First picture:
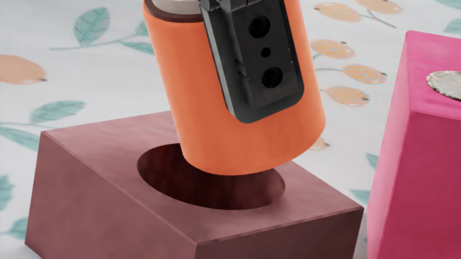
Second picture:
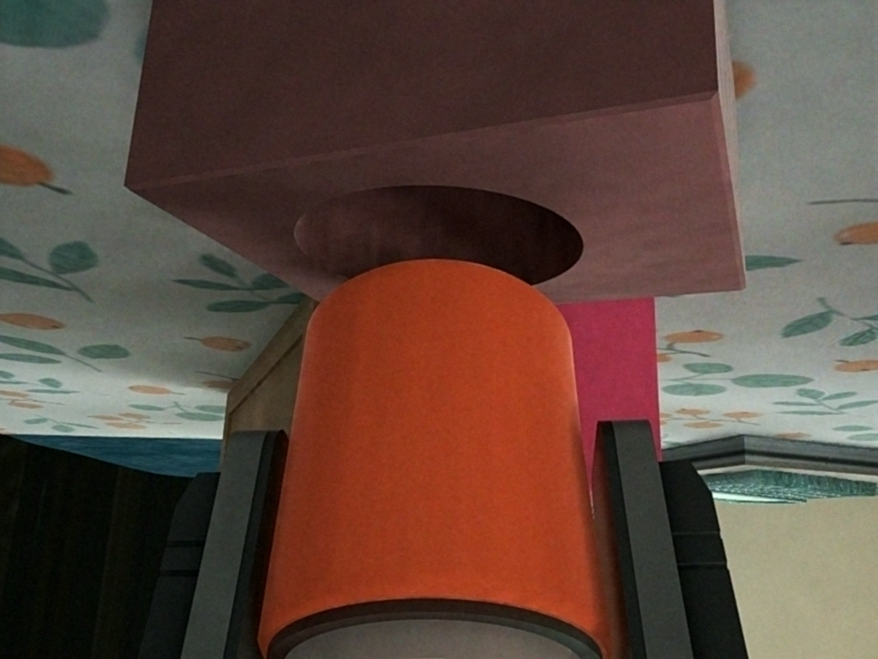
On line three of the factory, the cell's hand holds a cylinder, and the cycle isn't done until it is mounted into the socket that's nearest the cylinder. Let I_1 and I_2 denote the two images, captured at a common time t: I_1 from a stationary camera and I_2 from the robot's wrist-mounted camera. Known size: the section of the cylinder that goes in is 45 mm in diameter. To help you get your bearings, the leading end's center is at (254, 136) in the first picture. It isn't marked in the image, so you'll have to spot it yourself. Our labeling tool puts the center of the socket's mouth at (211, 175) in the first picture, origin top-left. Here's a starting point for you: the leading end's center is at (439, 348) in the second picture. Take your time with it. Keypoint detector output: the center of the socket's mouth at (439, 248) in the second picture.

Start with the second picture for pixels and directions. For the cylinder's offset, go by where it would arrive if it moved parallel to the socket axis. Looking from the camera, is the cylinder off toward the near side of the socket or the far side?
Far side

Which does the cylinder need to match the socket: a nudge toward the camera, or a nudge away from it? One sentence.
It needs a nudge toward the camera.

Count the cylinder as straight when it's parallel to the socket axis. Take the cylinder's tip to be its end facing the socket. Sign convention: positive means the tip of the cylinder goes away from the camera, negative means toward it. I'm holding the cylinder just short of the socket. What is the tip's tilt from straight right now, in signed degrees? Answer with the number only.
23.4

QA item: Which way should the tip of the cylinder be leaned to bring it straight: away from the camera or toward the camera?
The tip should be leaned 23.4° toward the camera.

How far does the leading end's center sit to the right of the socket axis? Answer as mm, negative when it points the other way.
1

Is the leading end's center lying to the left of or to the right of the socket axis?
right

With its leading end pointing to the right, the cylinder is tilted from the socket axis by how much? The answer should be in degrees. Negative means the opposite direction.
-0.7
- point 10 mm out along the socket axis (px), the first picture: (217, 145)
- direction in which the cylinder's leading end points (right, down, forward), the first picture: [0.22, 0.85, 0.49]
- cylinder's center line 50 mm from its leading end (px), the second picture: (431, 655)
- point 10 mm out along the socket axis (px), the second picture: (436, 309)
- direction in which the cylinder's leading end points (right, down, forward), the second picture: [0.02, -0.78, 0.63]
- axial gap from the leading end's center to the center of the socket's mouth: 13 mm
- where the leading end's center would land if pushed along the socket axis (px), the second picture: (442, 273)
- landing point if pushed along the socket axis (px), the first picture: (247, 175)
